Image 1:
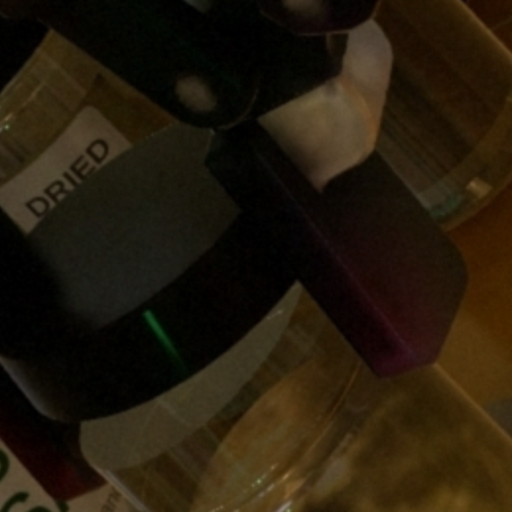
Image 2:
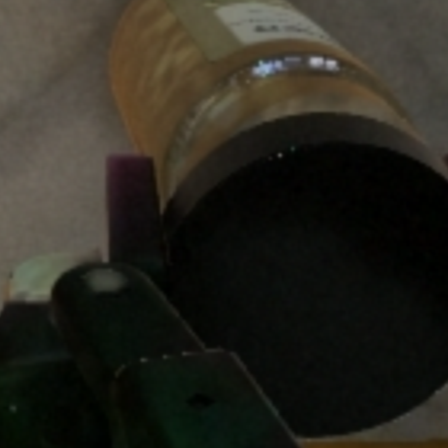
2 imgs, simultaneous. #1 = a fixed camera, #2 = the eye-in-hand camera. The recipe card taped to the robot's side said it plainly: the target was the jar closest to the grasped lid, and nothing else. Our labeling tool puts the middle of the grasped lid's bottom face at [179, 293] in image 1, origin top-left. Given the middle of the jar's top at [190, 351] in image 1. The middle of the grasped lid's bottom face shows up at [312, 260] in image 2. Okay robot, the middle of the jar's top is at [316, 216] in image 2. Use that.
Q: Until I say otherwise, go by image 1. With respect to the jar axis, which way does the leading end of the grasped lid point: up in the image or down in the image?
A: Down
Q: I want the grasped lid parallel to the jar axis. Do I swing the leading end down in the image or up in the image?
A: Up
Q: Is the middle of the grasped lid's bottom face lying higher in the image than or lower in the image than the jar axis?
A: Higher
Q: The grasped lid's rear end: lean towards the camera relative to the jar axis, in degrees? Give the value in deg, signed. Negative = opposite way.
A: 1
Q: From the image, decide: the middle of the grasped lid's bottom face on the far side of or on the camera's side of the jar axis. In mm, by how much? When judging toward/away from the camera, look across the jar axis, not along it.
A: 2 mm to the far side
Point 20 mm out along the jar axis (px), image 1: [76, 243]
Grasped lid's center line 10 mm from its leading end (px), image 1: [130, 232]
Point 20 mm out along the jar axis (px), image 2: [363, 279]
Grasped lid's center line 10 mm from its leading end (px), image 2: [325, 298]
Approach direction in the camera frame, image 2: [-0.13, -0.34, 0.93]
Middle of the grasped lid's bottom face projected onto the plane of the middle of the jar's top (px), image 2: [301, 244]
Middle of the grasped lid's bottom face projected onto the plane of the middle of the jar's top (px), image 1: [209, 322]
